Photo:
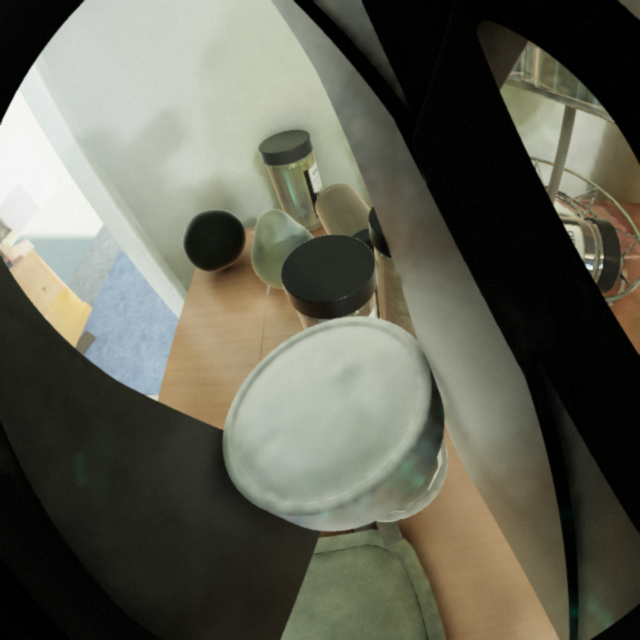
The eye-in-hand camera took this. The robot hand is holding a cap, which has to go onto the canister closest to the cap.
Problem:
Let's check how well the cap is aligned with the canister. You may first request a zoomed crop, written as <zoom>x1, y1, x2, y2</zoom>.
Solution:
<zoom>150, 270, 520, 640</zoom>
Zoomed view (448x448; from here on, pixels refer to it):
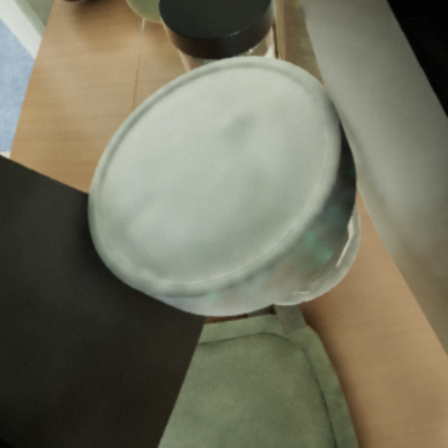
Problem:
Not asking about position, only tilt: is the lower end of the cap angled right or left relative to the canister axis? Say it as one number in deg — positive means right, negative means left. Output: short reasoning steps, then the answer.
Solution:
Lower end at x=231, y=194
10 mm back along its center line: x=203, y=164
If it were straight, that would be at x=222, y=175
The difference has a component of 19.2 px left
At about 6.78 px/mm, that's 19.2 / 6.78 = 2.8 mm
Its top leans asin(2.8 / 10) = 16° that way, so its lower end points right
Answer: 16
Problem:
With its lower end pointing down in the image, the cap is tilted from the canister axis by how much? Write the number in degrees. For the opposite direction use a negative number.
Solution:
13
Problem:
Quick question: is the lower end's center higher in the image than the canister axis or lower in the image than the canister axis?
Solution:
Lower
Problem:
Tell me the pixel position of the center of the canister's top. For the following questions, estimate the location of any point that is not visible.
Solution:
x=286, y=222
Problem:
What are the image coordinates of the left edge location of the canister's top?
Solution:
x=214, y=227
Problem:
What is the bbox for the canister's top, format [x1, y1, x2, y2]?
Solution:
[215, 155, 359, 294]
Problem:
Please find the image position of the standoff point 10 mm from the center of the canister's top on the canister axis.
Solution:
x=286, y=213
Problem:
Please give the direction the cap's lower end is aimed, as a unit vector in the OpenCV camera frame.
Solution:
[0.46, 0.69, 0.56]
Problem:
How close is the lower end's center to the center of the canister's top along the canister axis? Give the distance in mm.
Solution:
Can't tell exactly when looking along the axis: about 24 to 35 mm. A side view would help.
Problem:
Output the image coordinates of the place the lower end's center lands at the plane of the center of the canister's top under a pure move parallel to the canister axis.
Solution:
x=249, y=231
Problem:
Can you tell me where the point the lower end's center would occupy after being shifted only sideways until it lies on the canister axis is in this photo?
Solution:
x=285, y=181
